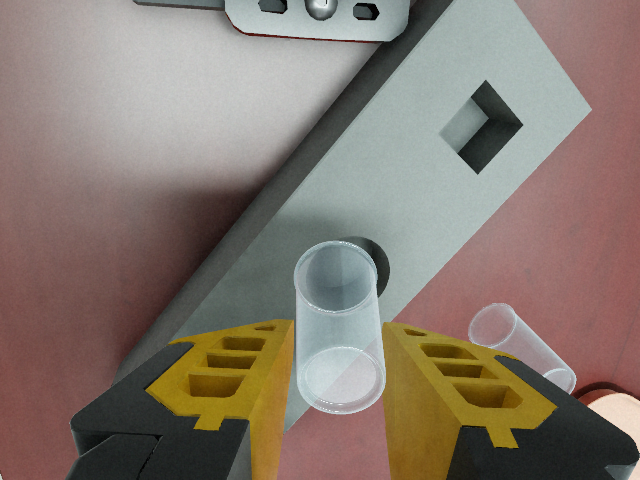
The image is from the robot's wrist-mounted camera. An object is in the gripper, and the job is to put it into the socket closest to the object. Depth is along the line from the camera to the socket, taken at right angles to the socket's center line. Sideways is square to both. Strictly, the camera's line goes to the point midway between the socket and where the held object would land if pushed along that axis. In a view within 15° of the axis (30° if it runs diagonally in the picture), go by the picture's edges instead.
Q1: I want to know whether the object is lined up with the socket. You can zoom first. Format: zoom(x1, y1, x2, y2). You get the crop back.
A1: zoom(200, 170, 510, 480)
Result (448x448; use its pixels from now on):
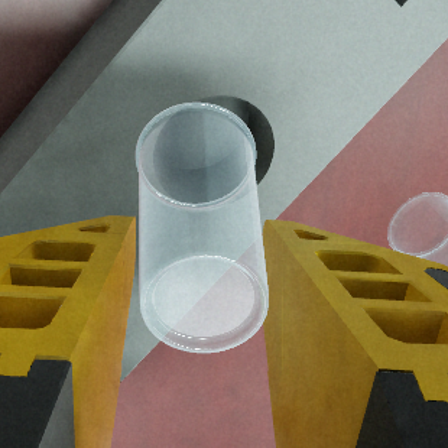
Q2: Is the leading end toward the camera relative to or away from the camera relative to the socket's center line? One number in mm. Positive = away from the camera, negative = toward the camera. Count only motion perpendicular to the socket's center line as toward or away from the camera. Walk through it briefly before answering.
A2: Leading end at (195, 156), socket at (214, 153)
Gap along the axis ≈ 8.8 mm
Pushed straight in, it lands at (188, 141)
Its miss has a component of 23.4 px toward the camera
Scale that way ≈ 3.09 px/mm
Offset = 23.4 / 3.09 = 7.6 mm
=> -7.6
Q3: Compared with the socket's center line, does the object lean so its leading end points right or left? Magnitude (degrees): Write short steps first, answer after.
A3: Leading end at (195, 156)
50 mm back along its center line: (203, 286)
If it were straight, that would be at (256, 276)
The difference has a component of 51.4 px left
At about 5.28 px/mm, that's 51.4 / 5.28 = 9.7 mm
Its back end leans asin(9.7 / 50) = 11° that way, so its leading end points right
=> right, 11°
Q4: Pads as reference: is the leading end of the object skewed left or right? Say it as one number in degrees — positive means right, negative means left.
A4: -1
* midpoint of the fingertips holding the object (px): (200, 246)
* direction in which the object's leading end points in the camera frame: [0.01, -0.41, 0.91]
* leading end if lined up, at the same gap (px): (223, 168)
